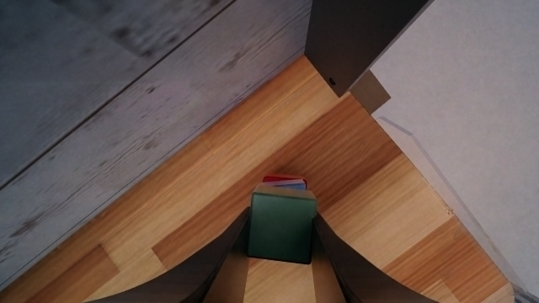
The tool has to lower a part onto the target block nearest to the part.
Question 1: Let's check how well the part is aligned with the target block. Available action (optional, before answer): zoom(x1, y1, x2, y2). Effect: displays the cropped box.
zoom(210, 140, 330, 260)
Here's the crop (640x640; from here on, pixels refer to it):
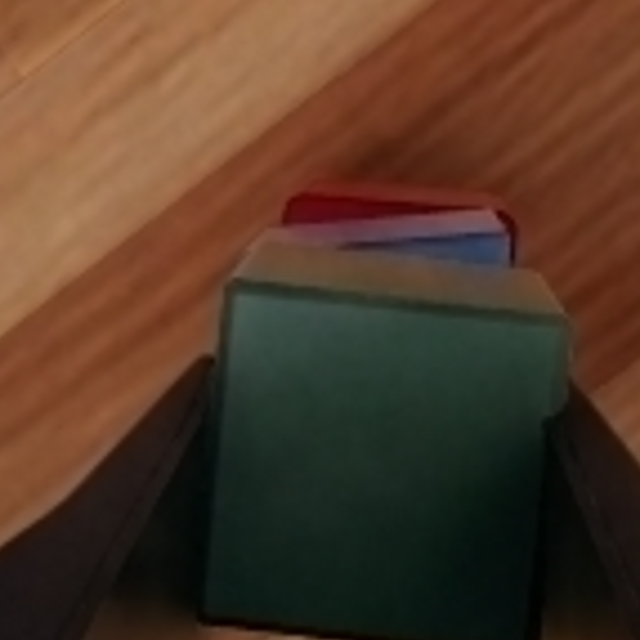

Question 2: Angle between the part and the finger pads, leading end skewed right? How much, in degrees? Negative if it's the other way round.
0

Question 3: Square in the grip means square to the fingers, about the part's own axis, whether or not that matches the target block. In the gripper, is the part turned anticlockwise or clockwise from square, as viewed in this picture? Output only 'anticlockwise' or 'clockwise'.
clockwise

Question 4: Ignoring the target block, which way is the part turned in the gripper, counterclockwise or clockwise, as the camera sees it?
It's turned clockwise in the gripper.

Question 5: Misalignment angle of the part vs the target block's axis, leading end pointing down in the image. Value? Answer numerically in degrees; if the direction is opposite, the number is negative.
-1

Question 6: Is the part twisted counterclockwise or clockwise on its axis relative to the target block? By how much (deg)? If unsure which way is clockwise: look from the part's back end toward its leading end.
11 degrees clockwise

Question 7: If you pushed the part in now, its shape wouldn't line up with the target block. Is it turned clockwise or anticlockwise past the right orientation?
It's turned clockwise past it.
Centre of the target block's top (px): (383, 379)
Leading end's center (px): (383, 396)
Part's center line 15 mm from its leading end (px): (381, 432)
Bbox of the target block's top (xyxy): [235, 230, 533, 527]
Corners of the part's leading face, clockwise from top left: (255, 237), (543, 269), (512, 556), (225, 521)
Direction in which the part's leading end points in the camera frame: [0.05, 0.00, 1.00]
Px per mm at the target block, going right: 9.4

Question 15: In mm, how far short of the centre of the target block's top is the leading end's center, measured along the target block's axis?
Can't tell exactly from nearly end-on: probably 1 to 19 mm. A look from the side would settle it.
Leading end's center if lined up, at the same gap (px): (381, 394)
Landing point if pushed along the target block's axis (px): (385, 380)
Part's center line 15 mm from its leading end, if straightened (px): (380, 430)
